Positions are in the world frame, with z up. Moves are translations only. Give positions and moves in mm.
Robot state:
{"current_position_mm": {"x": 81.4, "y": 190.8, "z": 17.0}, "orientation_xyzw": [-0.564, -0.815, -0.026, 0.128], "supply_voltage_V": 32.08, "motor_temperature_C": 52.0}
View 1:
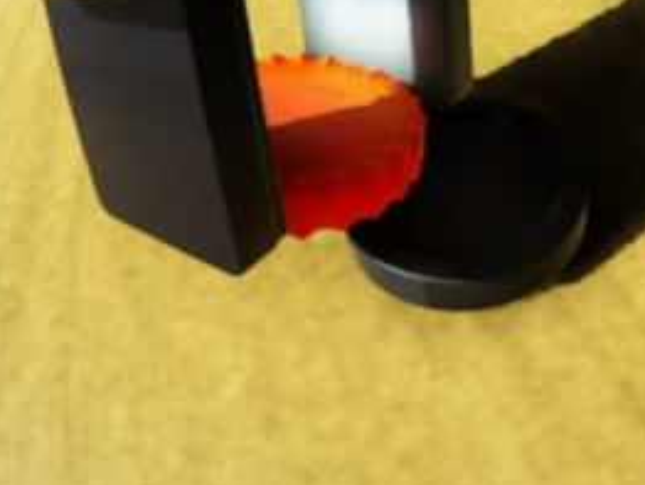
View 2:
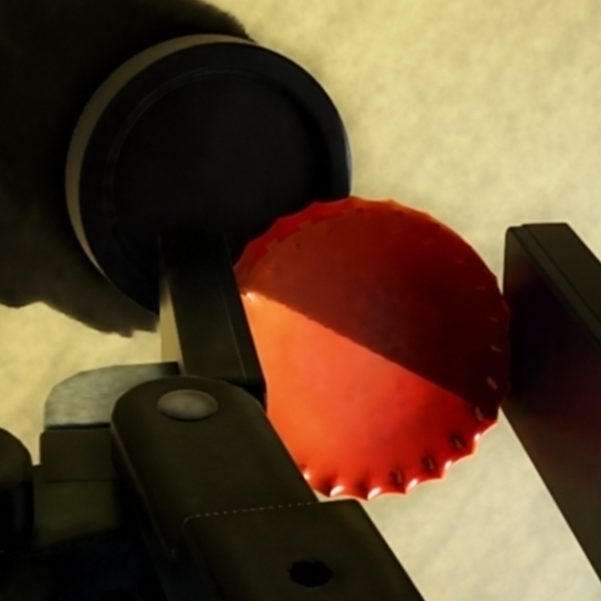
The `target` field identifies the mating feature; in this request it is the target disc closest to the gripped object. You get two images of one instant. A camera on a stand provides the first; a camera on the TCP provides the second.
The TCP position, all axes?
{"x": 81.4, "y": 190.8, "z": 17.0}
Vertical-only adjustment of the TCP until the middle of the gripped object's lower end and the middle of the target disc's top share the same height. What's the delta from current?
{"x": 0.0, "y": 0.0, "z": -8.5}
